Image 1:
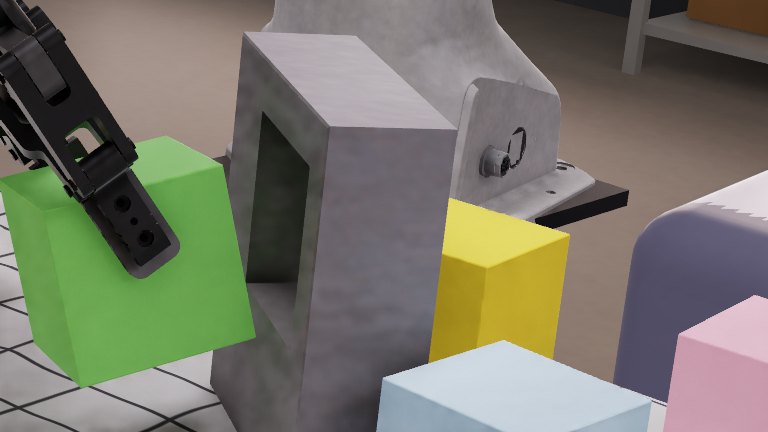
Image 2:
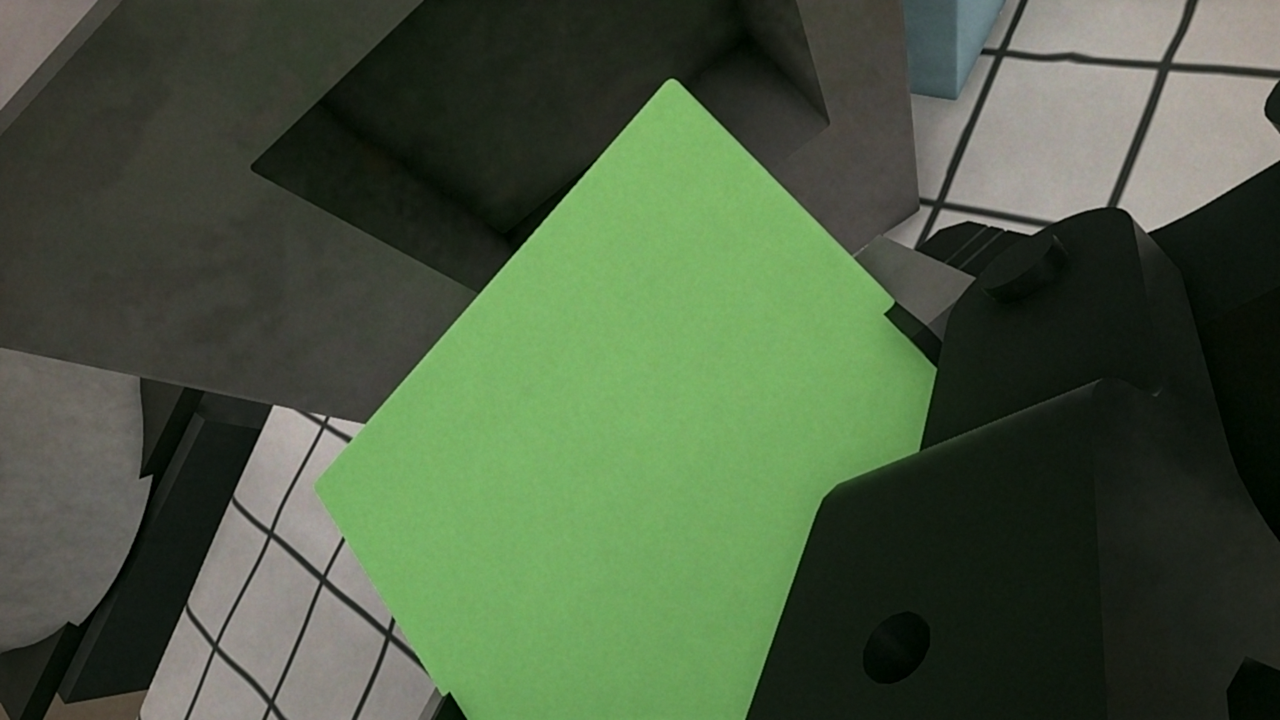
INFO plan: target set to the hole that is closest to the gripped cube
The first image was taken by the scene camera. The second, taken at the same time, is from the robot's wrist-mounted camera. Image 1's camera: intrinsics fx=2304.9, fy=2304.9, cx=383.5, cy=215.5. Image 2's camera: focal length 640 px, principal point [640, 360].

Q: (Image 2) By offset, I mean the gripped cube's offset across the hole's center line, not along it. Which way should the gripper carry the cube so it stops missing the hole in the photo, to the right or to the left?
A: It should carry it to the right.
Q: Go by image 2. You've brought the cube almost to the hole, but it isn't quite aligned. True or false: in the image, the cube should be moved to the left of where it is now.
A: False
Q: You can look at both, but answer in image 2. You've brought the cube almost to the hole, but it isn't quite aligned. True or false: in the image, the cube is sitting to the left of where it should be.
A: True
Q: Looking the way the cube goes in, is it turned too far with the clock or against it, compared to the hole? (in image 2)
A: Against it
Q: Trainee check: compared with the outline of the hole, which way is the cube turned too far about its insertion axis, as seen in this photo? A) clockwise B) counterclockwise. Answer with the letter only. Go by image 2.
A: B
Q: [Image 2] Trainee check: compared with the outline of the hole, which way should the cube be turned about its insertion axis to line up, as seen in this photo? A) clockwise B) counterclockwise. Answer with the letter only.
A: A
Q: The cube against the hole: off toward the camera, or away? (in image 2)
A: away
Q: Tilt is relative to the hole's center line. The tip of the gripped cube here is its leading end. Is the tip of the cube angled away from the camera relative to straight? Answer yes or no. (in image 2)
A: no
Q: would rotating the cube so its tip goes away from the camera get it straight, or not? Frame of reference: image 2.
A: yes
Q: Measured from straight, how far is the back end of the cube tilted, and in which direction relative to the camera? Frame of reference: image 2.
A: 12°, away from the camera
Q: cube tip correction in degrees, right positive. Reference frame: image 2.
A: 10
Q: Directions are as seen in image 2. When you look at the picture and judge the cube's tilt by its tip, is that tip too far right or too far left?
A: The tip is too far left.
